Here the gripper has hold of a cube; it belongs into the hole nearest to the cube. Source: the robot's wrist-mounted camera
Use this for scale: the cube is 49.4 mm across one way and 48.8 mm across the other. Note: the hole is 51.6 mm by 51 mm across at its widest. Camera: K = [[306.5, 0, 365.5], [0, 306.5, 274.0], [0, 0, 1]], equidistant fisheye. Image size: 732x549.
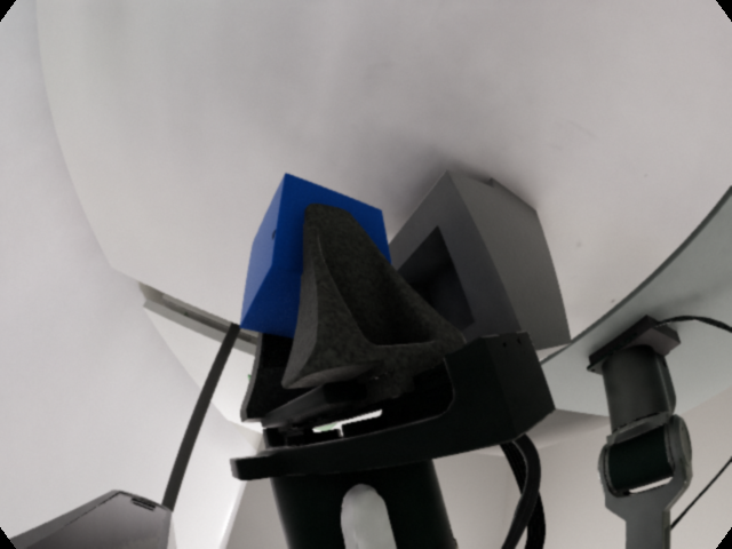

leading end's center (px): (360, 279)
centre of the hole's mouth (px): (424, 297)
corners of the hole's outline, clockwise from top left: (437, 224), (474, 322), (409, 363), (388, 280)
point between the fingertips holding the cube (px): (307, 248)
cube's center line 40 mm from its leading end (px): (280, 257)
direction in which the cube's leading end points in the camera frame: [0.84, 0.25, 0.48]
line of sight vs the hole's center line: 52°
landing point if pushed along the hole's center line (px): (413, 283)
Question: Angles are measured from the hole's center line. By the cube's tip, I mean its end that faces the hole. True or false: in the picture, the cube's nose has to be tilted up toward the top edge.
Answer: True
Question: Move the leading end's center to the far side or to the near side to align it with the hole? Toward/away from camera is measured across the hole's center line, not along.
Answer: near side
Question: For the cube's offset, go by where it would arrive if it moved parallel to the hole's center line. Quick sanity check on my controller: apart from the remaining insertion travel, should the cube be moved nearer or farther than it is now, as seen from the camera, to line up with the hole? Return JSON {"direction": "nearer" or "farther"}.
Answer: {"direction": "nearer"}
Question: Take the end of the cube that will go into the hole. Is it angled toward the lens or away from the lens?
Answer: Away from the lens
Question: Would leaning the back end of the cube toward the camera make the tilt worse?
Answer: Yes
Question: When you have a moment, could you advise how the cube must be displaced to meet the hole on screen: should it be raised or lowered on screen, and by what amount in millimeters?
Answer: Lowered, 6.5 mm
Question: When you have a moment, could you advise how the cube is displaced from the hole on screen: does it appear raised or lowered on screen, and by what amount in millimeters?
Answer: Raised, 6.5 mm
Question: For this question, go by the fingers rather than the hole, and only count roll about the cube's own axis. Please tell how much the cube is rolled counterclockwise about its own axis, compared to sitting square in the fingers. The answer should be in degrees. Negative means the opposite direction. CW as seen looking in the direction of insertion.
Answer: 2
